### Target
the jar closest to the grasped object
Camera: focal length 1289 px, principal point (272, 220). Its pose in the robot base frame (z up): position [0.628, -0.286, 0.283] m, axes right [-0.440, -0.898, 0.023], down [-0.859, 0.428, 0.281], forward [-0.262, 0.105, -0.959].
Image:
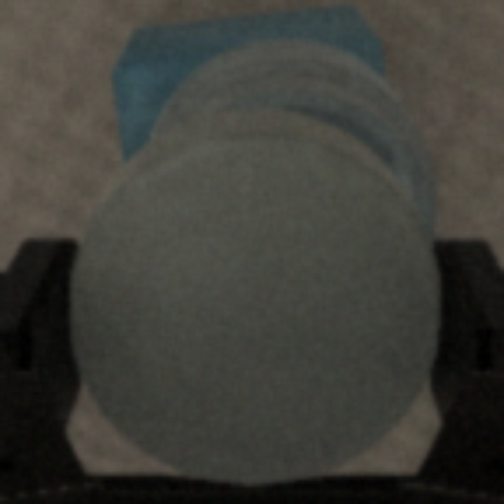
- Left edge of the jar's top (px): (144, 246)
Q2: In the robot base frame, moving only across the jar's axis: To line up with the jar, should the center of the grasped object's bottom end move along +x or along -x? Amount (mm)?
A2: 0.5 mm -x
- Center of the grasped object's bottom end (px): (255, 275)
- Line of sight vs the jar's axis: 17°
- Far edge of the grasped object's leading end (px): (267, 431)
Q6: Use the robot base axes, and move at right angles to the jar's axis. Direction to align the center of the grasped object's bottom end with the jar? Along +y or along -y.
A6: -y
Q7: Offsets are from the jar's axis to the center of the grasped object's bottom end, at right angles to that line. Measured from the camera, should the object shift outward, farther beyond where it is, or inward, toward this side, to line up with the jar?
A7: Inward
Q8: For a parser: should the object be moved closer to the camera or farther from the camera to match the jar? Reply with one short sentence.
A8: It should be moved closer to the camera.
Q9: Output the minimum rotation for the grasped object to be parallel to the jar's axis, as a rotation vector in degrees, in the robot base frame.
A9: [0, 0, 0]
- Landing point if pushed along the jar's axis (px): (254, 249)
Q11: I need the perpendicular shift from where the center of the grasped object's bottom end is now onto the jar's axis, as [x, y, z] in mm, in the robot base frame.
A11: [-0.5, -6.1, 0.0]
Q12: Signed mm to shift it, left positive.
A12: -5.9 mm
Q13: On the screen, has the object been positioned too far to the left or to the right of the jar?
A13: It has been positioned too far to the left.
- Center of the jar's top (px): (291, 235)
